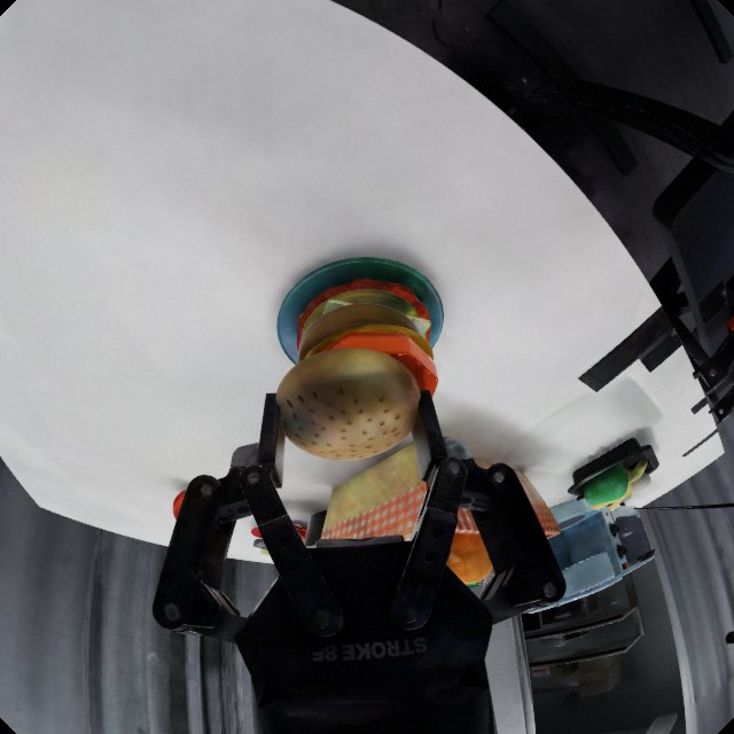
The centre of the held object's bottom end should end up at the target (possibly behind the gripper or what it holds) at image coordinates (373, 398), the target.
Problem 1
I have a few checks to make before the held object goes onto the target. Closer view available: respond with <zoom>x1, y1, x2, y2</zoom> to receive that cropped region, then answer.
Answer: <zoom>180, 200, 520, 540</zoom>
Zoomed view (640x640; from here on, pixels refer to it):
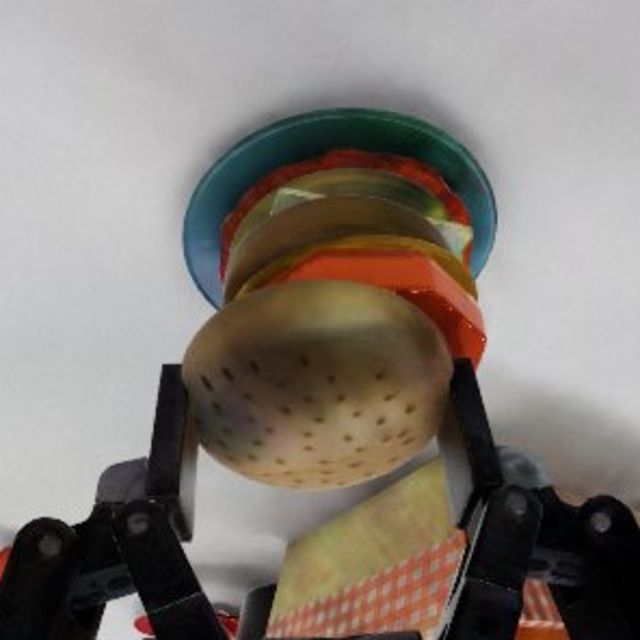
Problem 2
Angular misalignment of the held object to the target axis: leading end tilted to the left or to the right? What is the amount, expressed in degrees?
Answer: 0 deg
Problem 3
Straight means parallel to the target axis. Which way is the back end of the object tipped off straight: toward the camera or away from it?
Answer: The back end is tipped toward the camera.
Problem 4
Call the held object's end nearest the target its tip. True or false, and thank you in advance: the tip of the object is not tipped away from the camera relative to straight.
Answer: False
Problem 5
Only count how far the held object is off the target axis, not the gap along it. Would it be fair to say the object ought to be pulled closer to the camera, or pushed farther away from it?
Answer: pushed
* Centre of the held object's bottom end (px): (315, 378)
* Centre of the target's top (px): (364, 373)
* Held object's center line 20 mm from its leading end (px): (319, 443)
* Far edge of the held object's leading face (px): (325, 453)
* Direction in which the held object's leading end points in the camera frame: [-0.09, -0.69, 0.72]
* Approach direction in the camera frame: [-0.09, -0.74, 0.67]
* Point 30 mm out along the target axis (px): (376, 474)
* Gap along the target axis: 0.3 cm
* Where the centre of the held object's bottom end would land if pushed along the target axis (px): (314, 369)
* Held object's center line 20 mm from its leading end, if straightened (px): (319, 446)
